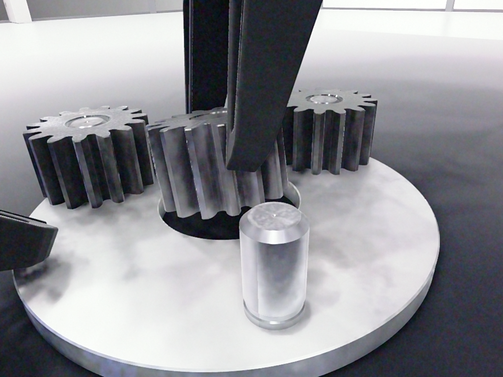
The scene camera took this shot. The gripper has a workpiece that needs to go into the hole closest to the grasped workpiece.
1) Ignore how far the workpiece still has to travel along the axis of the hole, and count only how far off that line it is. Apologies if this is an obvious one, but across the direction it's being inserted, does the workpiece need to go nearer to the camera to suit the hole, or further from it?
further

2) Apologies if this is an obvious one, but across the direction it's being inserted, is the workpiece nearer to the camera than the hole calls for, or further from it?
nearer

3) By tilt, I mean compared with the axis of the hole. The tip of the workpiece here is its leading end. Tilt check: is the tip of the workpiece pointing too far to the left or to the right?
right

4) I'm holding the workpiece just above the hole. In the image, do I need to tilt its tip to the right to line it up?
No

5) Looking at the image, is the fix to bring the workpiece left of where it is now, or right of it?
The fix is to bring it right.

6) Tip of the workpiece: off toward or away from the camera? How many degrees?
Toward, 9°
